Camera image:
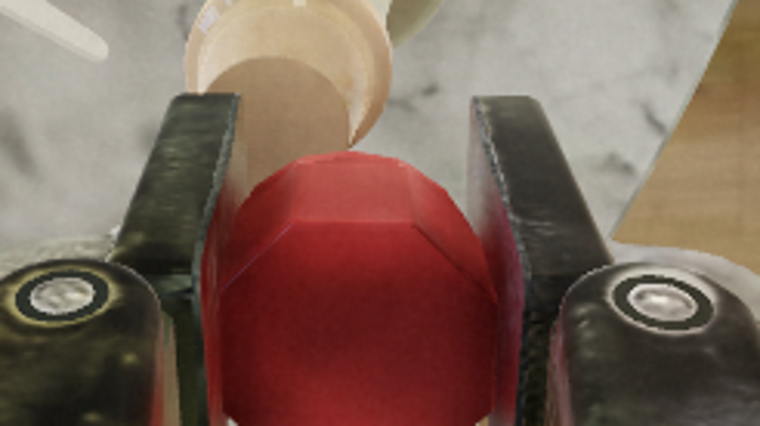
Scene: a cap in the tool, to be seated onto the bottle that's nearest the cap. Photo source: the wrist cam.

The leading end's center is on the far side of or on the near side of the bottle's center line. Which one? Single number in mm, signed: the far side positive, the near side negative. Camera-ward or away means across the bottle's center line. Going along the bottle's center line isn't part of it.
0
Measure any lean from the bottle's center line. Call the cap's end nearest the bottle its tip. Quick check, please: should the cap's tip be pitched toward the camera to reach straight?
Yes
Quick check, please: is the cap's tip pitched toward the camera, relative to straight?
No
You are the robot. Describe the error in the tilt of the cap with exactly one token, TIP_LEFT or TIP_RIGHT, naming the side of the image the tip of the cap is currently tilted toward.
TIP_LEFT
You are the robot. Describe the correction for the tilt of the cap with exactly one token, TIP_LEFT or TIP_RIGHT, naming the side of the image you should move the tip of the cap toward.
TIP_RIGHT
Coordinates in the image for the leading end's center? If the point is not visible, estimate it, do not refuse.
[349, 273]
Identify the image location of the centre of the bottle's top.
[272, 129]
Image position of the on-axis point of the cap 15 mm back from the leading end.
[352, 357]
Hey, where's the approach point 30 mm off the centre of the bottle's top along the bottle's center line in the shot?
[238, 263]
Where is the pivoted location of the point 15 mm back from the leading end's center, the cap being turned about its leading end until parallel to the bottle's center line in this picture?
[341, 369]
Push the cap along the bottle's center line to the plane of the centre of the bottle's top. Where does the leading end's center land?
[359, 147]
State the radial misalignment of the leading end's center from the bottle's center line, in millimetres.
10 mm
